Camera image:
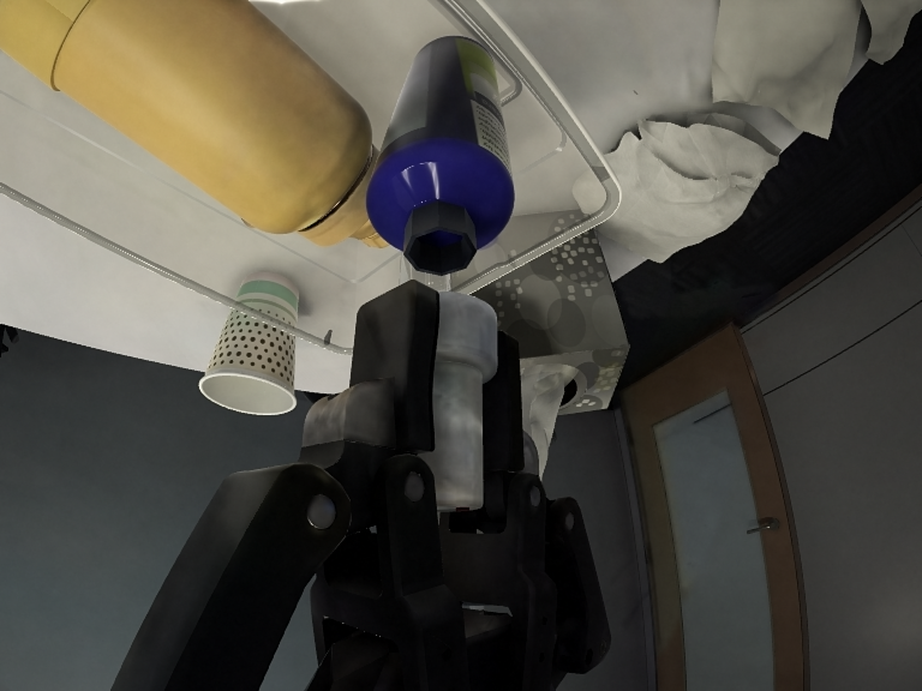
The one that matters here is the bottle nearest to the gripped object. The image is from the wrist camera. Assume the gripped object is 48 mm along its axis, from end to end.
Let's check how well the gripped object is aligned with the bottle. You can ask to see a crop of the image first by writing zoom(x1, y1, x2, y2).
zoom(230, 40, 720, 530)
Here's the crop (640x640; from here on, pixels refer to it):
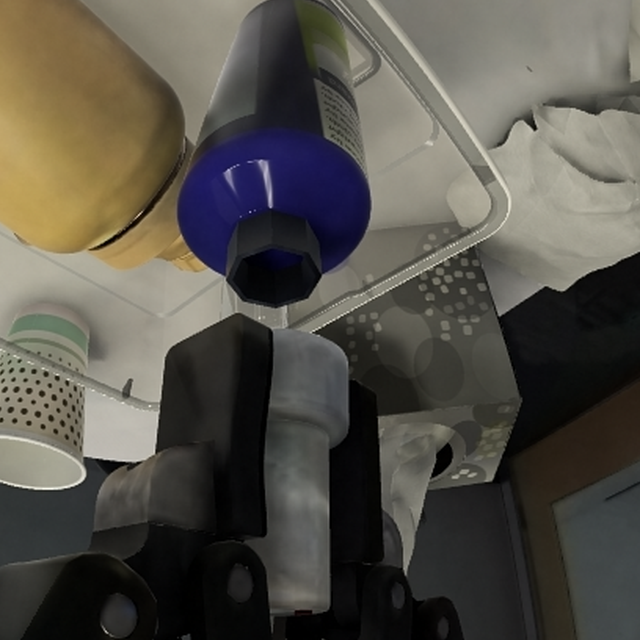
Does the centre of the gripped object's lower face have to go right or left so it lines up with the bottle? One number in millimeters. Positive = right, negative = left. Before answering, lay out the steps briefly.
Leading end at (277, 366), bottle at (274, 278)
Gap along the axis ≈ 28.6 mm
Pushed straight on, it lands at (274, 263)
Its miss has a component of 1.2 px right
Scale that way ≈ 4.3 px/mm
Offset = 1.2 / 4.3 = 0.3 mm
Answer: -0.3
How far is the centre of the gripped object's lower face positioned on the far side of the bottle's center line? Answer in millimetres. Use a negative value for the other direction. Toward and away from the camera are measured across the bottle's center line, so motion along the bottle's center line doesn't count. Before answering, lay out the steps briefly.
Leading end at (277, 366), bottle at (274, 278)
Gap along the axis ≈ 28.6 mm
Pushed straight on, it lands at (274, 263)
Its miss has a component of 14.7 px to the near side
Scale that way ≈ 2.92 px/mm
Offset = 14.7 / 2.92 = 5.0 mm
Answer: -5.0
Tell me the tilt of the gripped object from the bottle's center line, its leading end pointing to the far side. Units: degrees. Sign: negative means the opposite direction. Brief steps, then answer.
If it were straight, the gripped object would be seen about 57° from end-on
It's seen about 60° from end-on
Its back end leans 60 - 57 = 3° to the far side, so its leading end points to the near side
Answer: -3
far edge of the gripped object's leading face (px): (278, 397)
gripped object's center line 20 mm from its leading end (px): (279, 461)
